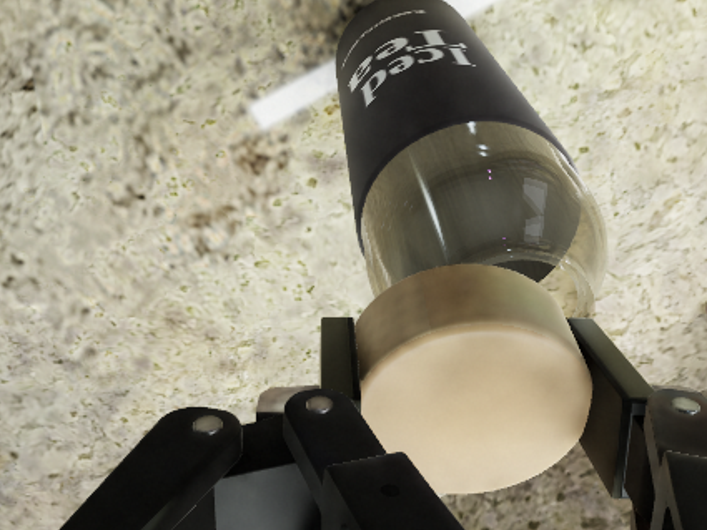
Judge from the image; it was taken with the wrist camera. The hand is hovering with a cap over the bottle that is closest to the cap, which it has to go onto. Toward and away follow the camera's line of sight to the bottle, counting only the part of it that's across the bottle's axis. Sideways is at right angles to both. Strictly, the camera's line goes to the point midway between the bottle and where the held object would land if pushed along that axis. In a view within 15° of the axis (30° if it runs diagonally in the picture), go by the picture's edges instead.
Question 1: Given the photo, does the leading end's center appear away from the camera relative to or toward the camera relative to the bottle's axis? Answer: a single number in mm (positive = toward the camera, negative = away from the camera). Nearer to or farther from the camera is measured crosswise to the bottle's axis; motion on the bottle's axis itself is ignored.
8.4
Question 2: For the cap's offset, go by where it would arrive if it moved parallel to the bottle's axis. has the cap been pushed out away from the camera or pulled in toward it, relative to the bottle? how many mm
pulled in toward the camera, 8.4 mm
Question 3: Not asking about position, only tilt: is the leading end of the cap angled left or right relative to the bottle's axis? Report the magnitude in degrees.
Right, 2 degrees
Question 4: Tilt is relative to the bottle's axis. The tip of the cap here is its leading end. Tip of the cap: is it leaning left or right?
Right.
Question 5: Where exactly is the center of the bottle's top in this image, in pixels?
(512, 322)
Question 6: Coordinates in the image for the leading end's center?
(456, 348)
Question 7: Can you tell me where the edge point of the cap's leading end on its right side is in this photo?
(564, 317)
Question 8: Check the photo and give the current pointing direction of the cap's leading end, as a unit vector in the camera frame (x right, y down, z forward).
[-0.02, -0.52, 0.86]
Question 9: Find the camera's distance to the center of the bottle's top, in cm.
18.6 cm
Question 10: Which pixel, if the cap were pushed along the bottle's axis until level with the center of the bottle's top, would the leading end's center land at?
(446, 315)
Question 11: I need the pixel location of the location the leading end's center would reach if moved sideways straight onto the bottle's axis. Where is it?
(525, 356)
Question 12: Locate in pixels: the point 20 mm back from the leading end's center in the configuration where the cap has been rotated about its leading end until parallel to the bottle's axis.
(474, 411)
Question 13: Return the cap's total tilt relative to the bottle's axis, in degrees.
3 degrees
